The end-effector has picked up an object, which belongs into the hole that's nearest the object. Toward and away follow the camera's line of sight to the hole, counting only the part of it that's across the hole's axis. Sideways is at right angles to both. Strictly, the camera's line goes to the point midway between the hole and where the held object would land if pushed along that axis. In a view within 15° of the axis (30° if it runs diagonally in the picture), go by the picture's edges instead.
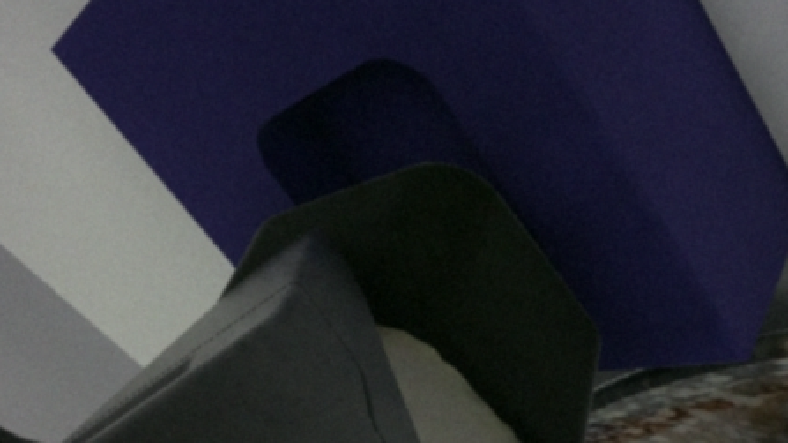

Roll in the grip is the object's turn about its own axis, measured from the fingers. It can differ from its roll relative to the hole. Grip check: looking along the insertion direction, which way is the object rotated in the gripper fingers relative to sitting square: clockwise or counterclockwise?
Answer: Clockwise
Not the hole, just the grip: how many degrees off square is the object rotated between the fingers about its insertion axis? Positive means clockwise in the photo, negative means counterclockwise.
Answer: 6°
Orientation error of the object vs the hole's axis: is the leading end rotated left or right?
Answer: Left
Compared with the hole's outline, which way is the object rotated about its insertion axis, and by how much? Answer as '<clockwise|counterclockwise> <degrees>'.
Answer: clockwise 6
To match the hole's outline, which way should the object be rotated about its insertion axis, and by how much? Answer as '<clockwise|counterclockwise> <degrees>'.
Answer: counterclockwise 6
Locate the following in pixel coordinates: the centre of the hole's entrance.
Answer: [397, 211]
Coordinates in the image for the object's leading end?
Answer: [427, 287]
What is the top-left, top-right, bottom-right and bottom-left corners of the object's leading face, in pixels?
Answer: [239, 222], [466, 139], [622, 352], [402, 385]
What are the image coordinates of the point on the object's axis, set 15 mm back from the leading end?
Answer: [396, 374]
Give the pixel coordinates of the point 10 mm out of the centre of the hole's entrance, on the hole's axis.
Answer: [360, 252]
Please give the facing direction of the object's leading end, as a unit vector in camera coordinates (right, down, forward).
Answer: [0.28, -0.73, 0.63]
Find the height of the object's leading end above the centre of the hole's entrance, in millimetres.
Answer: 9.1 mm
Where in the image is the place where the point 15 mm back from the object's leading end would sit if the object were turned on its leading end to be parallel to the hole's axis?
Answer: [369, 362]
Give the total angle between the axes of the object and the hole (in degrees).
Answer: 15 degrees
